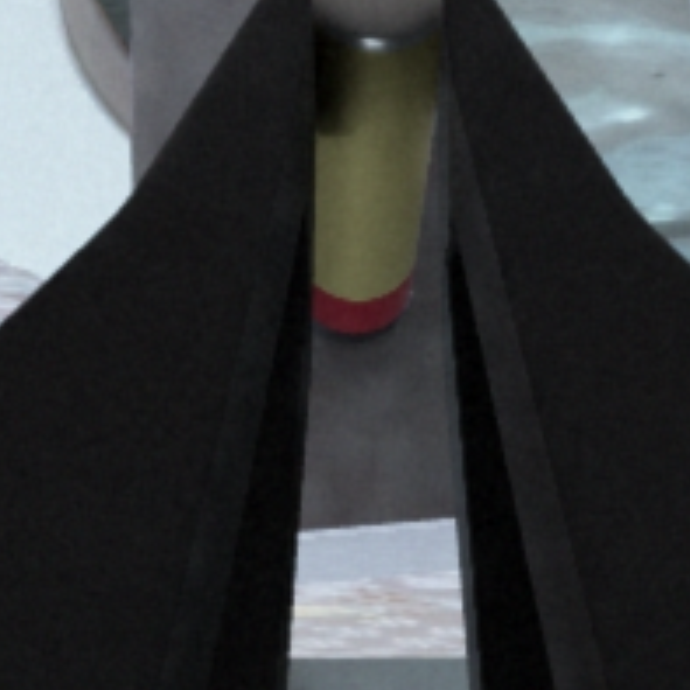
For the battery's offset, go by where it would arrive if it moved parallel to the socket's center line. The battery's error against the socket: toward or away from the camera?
Toward
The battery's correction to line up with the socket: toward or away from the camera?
Away
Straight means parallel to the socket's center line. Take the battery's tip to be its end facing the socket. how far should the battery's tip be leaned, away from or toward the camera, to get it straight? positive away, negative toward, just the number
+9°
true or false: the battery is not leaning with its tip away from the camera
true
